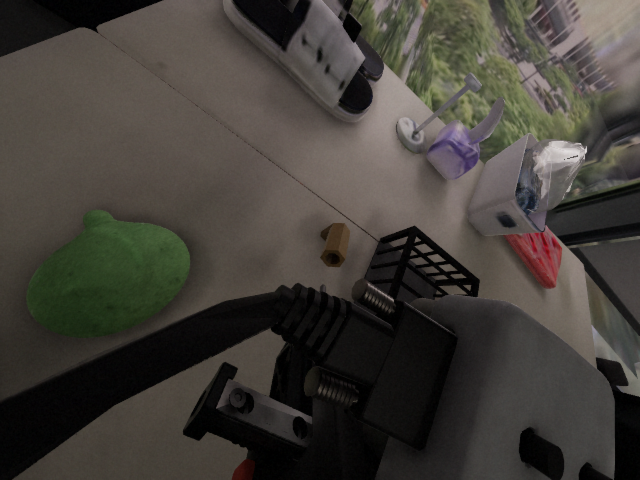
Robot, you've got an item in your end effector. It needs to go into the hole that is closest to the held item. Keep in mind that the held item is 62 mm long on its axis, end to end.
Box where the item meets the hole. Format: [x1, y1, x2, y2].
[270, 210, 370, 310]
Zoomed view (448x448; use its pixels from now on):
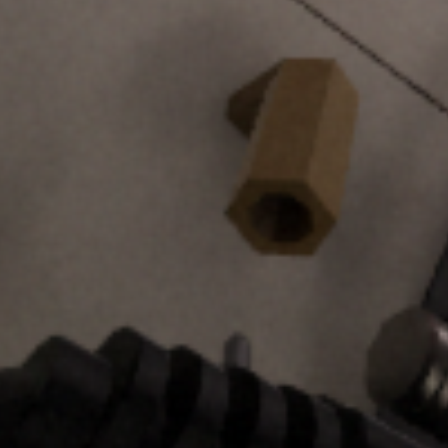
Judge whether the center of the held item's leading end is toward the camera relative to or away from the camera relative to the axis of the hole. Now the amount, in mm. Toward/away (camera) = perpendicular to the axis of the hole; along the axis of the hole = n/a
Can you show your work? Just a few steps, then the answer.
Leading end at (238, 339), hole at (280, 219)
Gap along the axis ≈ 34.9 mm
Pushed straight in, it lands at (268, 228)
Its miss has a component of 12.6 px away from the camera
Scale that way ≈ 3.11 px/mm
Offset = 12.6 / 3.11 = 4.1 mm
Final answer: 4.1 mm away
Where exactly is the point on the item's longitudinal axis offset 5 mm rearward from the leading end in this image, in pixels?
(237, 355)
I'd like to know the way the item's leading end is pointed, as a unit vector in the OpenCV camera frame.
[0.07, -0.42, 0.90]
